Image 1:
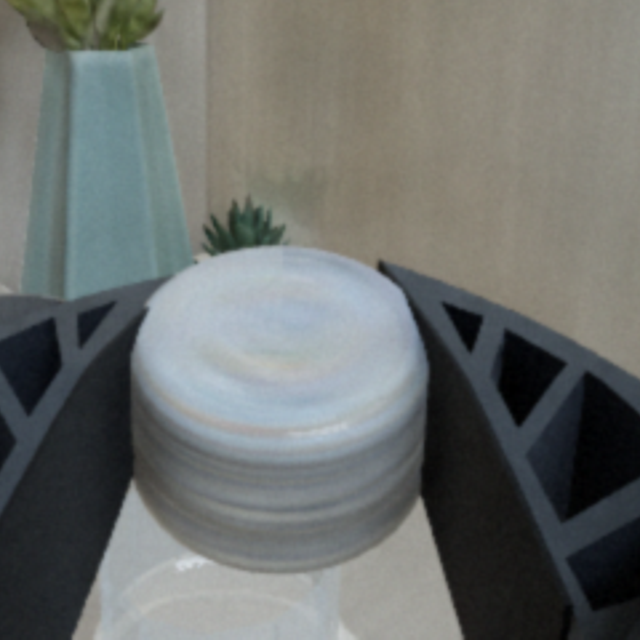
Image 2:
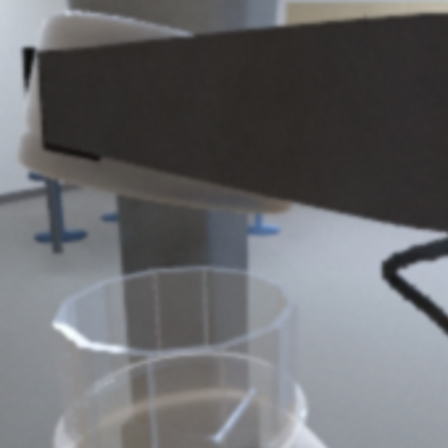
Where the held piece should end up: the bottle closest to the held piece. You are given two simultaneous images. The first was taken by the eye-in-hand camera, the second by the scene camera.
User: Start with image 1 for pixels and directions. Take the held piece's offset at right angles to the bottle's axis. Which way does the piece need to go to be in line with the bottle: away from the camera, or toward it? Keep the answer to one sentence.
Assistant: It needs to go away from the camera.
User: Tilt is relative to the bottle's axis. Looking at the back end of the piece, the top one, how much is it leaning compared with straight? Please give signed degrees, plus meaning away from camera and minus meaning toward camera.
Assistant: -11°
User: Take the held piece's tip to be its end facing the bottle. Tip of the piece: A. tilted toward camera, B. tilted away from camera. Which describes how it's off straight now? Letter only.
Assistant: B
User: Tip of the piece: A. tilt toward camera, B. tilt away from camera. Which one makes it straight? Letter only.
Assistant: A
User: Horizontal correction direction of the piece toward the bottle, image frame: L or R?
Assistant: L
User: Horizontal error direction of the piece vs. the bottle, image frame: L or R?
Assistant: R
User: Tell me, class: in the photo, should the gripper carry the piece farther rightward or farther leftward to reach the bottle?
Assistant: It should carry it farther leftward.
